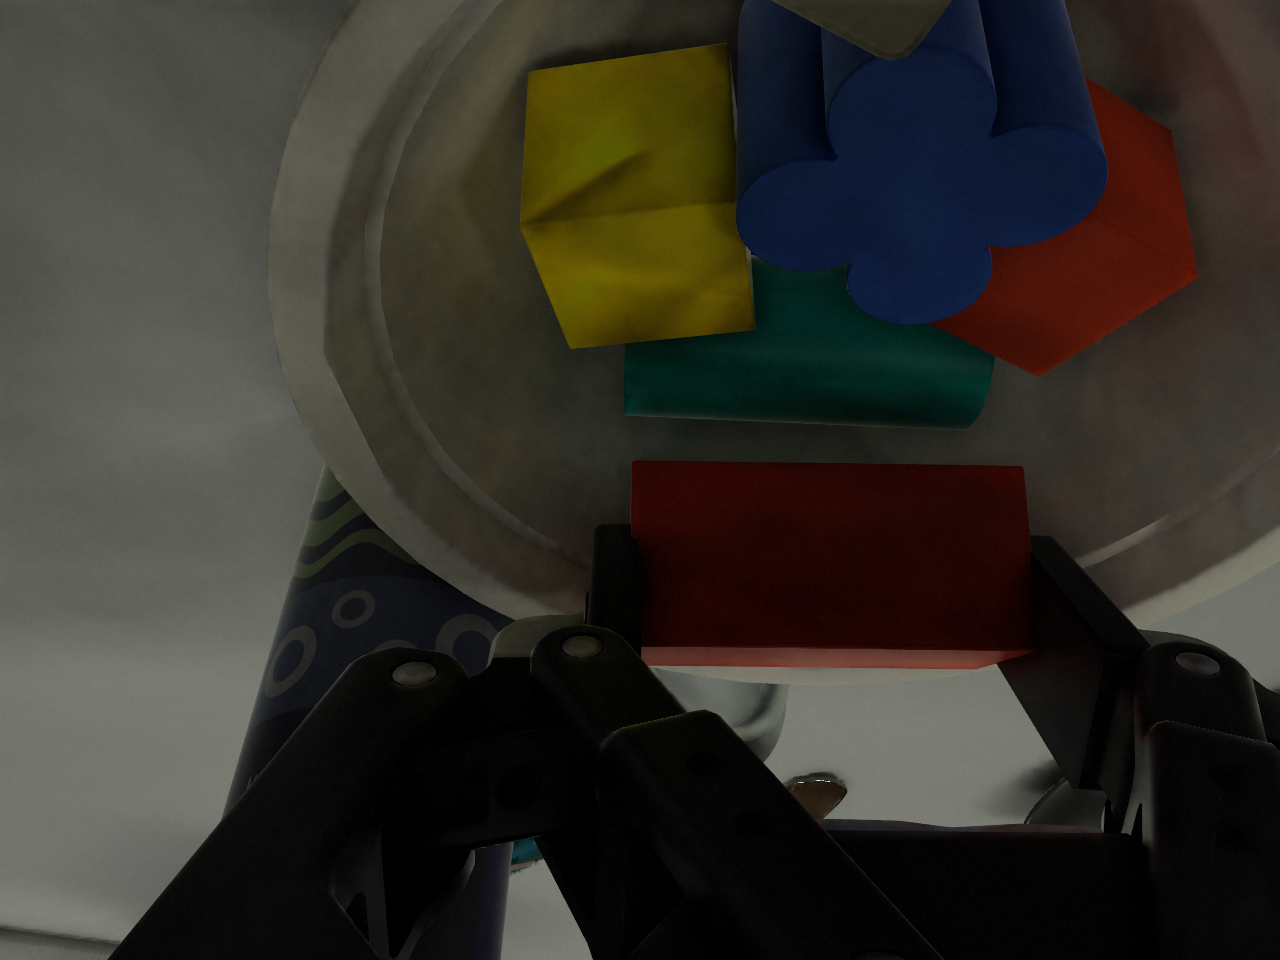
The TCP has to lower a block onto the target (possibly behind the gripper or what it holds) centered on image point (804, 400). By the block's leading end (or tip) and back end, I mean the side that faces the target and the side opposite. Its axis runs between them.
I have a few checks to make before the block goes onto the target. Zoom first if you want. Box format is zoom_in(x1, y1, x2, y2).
zoom_in(440, 290, 1040, 890)
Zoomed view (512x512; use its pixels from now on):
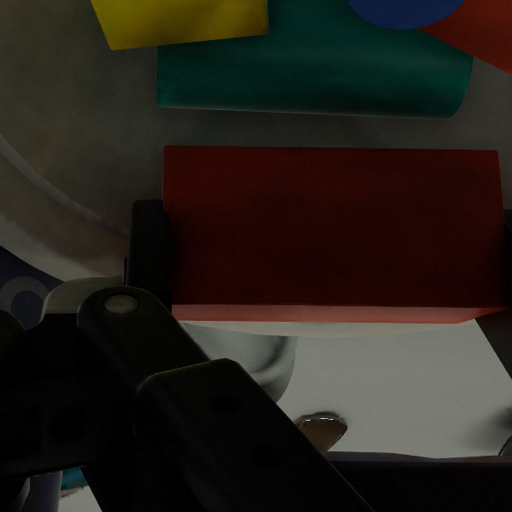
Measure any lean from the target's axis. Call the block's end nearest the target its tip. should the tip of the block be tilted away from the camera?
yes
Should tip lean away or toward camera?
away
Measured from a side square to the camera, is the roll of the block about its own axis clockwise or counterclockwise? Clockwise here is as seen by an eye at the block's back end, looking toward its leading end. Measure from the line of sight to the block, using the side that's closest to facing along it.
Clockwise
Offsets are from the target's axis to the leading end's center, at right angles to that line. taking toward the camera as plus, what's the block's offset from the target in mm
-9.1 mm
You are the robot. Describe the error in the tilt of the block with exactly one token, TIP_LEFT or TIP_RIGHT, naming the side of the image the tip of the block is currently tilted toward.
TIP_RIGHT
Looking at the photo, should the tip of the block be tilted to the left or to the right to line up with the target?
To the left.
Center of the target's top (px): (310, 94)
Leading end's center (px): (317, 167)
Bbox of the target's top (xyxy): [155, 68, 465, 118]
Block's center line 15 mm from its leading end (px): (320, 244)
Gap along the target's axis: 11.0 mm
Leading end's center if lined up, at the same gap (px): (314, 136)
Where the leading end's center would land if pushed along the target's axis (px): (313, 125)
